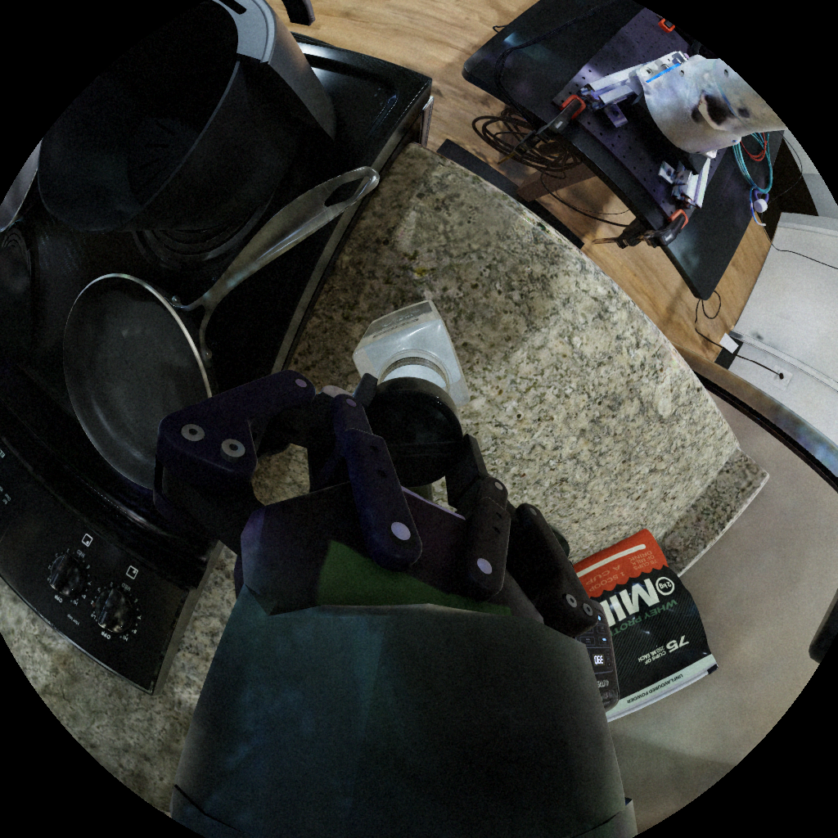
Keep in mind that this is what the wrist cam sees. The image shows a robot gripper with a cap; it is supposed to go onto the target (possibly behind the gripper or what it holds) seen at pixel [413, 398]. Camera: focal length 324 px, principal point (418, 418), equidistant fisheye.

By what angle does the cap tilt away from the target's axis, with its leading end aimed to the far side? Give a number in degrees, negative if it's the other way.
0
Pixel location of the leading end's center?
(408, 425)
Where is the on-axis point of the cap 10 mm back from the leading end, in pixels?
(407, 434)
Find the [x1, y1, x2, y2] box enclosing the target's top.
[376, 362, 450, 430]
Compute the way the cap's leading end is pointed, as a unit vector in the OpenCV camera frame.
[0.02, -0.46, 0.89]
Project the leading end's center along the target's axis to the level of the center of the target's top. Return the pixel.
(408, 393)
